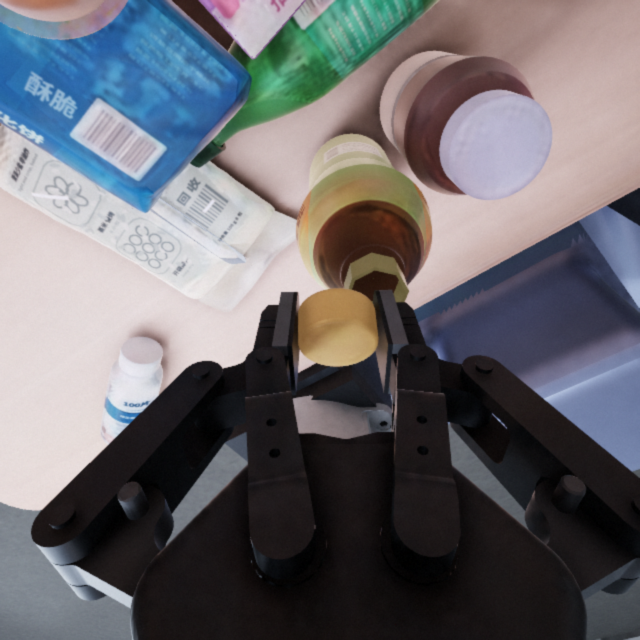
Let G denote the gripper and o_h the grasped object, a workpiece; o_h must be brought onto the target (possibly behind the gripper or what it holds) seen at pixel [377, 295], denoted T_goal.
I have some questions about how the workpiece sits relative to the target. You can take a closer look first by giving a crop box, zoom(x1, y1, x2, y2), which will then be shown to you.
zoom(220, 170, 440, 390)
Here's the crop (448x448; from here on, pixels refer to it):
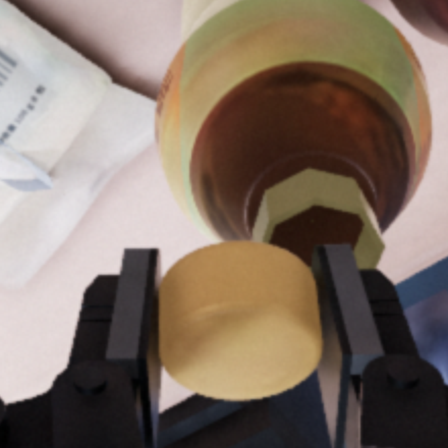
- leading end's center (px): (236, 291)
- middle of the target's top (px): (319, 255)
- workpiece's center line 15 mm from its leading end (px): (240, 353)
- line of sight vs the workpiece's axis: 50°
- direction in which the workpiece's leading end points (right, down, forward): [-0.02, -0.78, 0.63]
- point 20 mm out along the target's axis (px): (331, 313)
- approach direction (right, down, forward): [0.01, -0.57, 0.82]
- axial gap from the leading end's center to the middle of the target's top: 5.1 mm
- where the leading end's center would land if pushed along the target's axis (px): (236, 277)
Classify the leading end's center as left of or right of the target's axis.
left
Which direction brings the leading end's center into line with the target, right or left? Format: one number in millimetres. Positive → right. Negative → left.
17.0
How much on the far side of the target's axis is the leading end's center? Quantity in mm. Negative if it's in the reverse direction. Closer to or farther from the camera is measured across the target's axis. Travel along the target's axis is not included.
2.7
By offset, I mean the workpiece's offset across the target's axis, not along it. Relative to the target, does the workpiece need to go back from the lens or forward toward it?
Forward toward the lens, 2.7 mm.
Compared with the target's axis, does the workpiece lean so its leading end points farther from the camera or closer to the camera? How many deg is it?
closer, 16°
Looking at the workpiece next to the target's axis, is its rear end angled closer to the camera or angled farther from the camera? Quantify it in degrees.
farther, 16°
